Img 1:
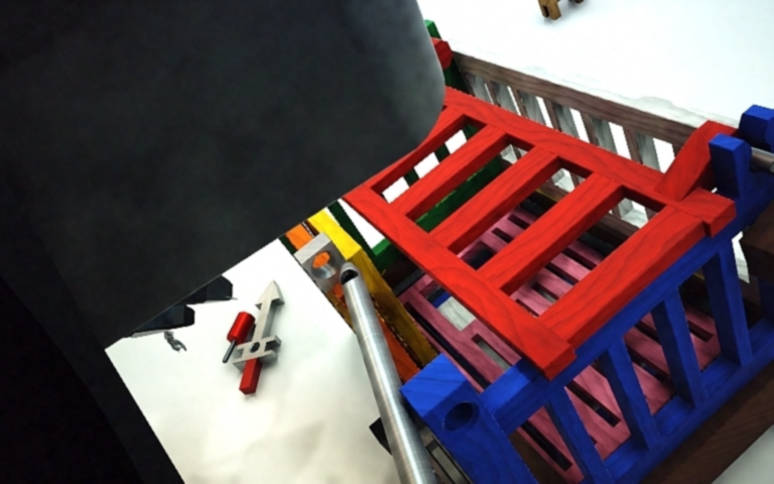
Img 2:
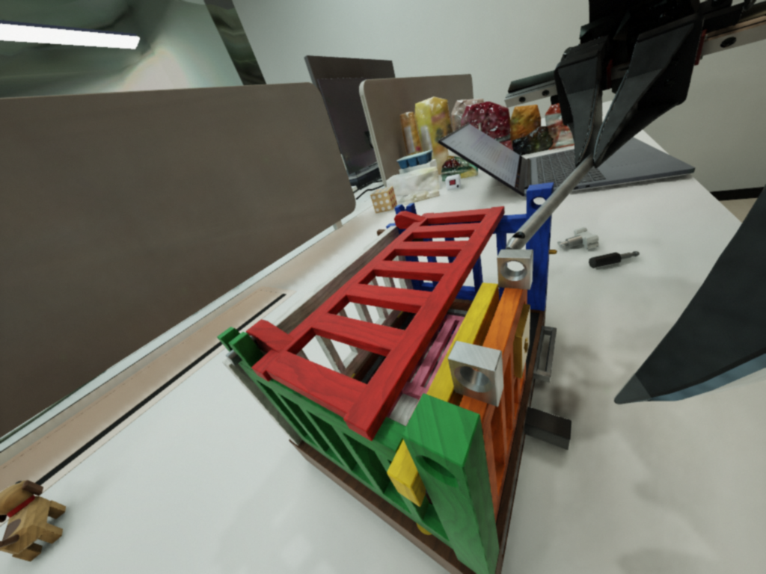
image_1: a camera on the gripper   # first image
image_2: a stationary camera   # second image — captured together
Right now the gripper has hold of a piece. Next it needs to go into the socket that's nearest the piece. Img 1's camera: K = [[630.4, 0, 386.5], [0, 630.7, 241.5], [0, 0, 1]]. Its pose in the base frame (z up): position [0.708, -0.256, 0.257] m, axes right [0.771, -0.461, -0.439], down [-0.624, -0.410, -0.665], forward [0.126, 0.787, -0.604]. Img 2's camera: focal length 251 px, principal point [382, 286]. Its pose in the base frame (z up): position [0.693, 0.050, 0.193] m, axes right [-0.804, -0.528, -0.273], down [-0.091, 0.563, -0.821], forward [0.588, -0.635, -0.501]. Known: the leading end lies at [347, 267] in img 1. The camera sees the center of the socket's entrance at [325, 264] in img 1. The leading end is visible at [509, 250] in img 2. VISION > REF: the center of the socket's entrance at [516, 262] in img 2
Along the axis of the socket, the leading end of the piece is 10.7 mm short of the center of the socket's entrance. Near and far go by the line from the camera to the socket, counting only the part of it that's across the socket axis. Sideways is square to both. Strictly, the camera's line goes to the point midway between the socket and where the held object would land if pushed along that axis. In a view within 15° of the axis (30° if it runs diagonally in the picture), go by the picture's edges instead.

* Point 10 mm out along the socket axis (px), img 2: [520, 252]
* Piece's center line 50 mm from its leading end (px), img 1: [379, 362]
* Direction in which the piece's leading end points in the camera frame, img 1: [-0.23, -0.50, 0.83]
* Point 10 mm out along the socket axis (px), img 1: [336, 277]
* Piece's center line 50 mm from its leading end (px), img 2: [547, 208]
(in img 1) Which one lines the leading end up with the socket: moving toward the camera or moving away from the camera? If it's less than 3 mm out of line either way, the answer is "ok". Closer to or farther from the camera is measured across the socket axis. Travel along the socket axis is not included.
ok
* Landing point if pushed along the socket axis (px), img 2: [505, 260]
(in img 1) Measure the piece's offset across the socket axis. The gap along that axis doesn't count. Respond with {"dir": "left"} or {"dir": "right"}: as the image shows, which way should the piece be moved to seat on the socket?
{"dir": "left"}
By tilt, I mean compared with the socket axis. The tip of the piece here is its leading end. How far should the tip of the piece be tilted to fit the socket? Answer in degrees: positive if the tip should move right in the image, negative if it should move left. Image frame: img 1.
-14°
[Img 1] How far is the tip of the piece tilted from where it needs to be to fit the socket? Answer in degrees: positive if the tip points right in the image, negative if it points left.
+14°
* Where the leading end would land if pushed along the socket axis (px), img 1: [335, 254]
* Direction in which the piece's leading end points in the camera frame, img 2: [-0.69, 0.58, -0.44]
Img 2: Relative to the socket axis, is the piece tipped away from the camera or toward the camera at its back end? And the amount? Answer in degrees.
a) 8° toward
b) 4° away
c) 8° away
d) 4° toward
a
